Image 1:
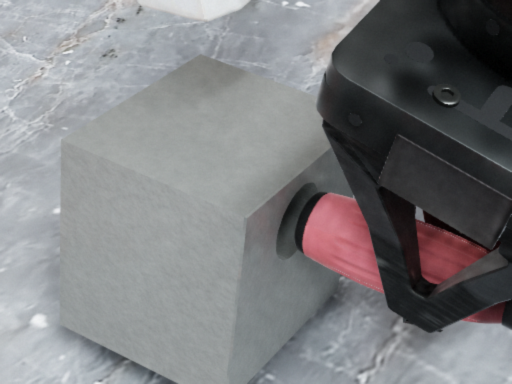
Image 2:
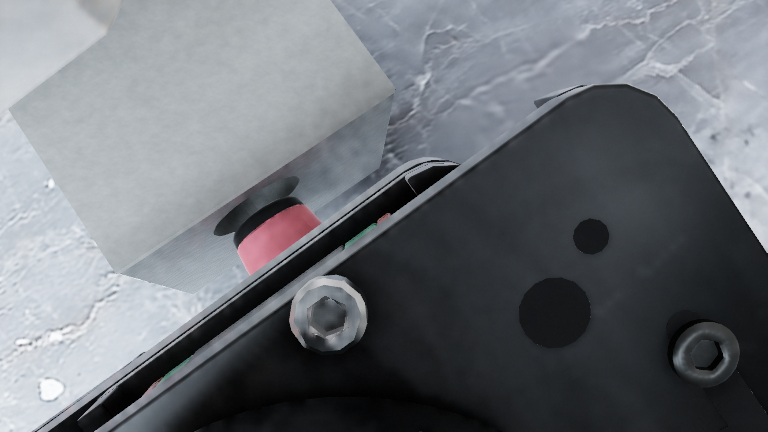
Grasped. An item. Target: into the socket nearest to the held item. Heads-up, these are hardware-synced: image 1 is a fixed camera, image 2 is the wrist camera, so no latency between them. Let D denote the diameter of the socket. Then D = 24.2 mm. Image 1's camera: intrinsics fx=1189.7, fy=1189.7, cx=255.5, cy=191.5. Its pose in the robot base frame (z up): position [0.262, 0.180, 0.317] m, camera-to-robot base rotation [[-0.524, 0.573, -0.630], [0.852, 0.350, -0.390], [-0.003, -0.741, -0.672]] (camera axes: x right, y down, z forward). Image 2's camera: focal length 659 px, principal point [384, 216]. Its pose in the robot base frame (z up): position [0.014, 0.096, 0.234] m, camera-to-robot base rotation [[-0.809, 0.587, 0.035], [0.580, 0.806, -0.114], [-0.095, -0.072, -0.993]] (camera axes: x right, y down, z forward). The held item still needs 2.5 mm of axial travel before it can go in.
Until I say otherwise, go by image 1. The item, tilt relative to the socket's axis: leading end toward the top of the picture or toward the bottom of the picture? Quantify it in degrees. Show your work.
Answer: Leading end at [305, 219]
30 mm back along its center line: [399, 256]
If it were straight, that would be at [398, 257]
The difference has a component of 1.6 px toward the top of the picture
At about 3.6 px/mm, that's 1.6 / 3.6 = 0.4 mm
Its tail end leans asin(0.4 / 30) = 1° that way, so its leading end points toward the bottom of the picture
=> 1 deg down
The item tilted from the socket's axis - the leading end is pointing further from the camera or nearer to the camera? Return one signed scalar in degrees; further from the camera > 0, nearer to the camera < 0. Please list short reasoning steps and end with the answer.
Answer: Leading end at [305, 219]
30 mm back along its center line: [399, 256]
If it were straight, that would be at [398, 257]
The difference has a component of 0.0 px further from the camera
At about 0.97 px/mm, that's 0.0 / 0.97 = 0.0 mm
Its tail end leans asin(0.0 / 30) = 0° that way
=> 0
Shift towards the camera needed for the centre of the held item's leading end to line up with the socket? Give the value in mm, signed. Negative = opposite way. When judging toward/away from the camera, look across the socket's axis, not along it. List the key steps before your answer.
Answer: Image 1: leading end at [305, 219], socket at [297, 221]
Image 2: leading end at [261, 213], socket at [257, 206]
Let g be the gap along the axis, d the offset away from image 1's camera, and s the offset downward in image 1
s ≈ -1.5 mm
In image 1 it looks 1.8 mm out along the axis: 0.94 g + 0.35 d = 1.8
In image 2 it looks -0.2 mm across the axis (right is positive): 0.8 d - 0.6 s = -0.2
Solving: g = 2.4 mm, d = -1.4 mm
=> -1.4
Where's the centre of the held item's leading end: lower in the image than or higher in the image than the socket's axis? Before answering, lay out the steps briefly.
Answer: Leading end at [305, 219], socket at [297, 221]
Gap along the axis ≈ 2.5 mm
Pushed straight in, it lands at [297, 215]
Its miss has a component of 5.3 px toward the top of the picture
Scale that way ≈ 3.46 px/mm
Offset = 5.3 / 3.46 = 1.5 mm
=> higher
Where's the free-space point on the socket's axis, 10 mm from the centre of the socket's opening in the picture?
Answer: [327, 234]
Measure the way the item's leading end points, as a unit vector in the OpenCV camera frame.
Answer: [-0.86, -0.34, 0.39]
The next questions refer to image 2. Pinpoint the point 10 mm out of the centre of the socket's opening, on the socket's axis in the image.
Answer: [280, 240]
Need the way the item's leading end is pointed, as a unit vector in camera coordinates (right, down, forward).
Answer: [-0.59, -0.80, 0.12]
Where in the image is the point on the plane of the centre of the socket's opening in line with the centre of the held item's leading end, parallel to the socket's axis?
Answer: [255, 205]
